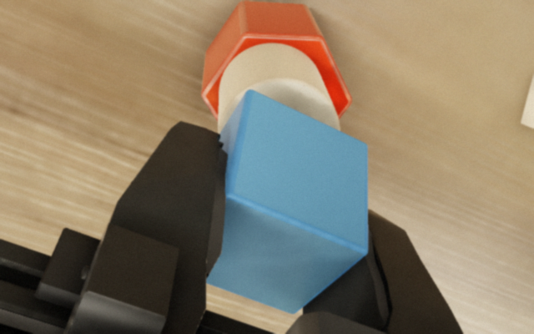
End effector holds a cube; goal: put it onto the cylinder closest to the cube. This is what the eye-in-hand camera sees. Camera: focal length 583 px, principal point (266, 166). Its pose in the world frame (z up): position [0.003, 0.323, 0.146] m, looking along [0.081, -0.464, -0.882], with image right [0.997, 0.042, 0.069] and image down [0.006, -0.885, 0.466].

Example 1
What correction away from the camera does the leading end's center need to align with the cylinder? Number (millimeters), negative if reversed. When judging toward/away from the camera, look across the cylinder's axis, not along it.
+0.2
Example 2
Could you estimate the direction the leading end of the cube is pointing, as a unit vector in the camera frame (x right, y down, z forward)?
[0.11, -0.72, 0.69]
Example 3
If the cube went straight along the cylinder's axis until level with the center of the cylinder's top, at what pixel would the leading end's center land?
(275, 137)
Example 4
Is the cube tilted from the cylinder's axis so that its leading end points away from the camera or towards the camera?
towards
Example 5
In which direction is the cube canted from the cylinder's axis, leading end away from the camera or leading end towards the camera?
towards
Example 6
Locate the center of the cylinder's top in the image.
(279, 137)
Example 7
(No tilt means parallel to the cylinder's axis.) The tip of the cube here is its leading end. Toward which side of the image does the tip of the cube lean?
Right
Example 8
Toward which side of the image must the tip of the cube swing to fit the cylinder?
Left
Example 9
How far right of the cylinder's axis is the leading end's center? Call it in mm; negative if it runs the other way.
-0.9
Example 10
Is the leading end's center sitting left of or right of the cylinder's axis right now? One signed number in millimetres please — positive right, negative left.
-0.9
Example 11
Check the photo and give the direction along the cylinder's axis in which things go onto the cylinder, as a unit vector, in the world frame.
[0.00, 0.00, -1.00]
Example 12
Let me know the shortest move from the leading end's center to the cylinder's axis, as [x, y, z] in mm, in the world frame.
[0.9, 0.0, 0.0]
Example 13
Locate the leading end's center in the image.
(279, 155)
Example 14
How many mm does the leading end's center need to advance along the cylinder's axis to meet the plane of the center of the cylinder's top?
9.6 mm
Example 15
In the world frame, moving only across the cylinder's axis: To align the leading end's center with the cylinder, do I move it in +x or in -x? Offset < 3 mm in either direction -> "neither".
neither
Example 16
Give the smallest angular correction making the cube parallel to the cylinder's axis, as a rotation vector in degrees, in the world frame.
[-19, 9, 0]
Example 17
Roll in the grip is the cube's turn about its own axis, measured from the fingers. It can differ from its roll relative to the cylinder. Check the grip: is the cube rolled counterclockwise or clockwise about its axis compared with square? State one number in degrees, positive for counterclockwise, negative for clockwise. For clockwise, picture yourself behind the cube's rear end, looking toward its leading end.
-1
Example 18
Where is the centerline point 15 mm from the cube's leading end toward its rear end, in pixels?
(272, 207)
